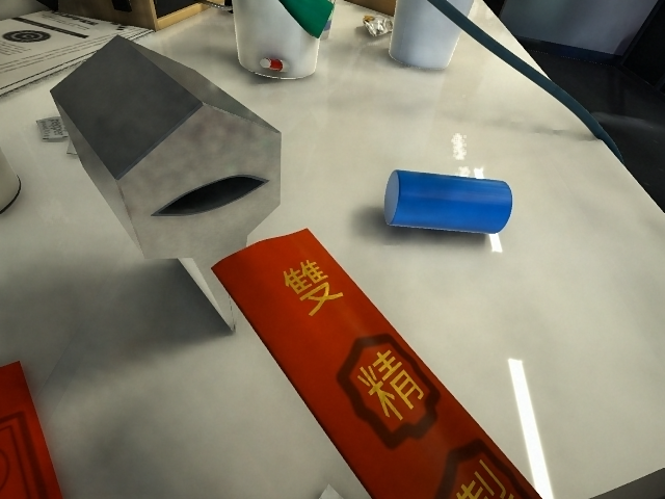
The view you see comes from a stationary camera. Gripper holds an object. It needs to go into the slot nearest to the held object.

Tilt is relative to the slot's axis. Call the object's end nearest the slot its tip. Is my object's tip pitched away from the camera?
No.
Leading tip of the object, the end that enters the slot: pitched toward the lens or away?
Toward the lens
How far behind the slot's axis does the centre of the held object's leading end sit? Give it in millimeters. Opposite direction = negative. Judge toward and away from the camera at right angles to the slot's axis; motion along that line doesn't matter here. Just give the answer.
+3.8
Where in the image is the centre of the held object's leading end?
[261, 244]
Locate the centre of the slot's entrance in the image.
[216, 195]
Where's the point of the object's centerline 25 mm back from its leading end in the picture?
[325, 325]
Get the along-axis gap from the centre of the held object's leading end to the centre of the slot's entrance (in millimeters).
18.5
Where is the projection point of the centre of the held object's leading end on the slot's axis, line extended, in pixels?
[256, 235]
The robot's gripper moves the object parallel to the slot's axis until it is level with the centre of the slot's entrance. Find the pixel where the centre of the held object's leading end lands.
[222, 204]
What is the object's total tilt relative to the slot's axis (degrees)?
12
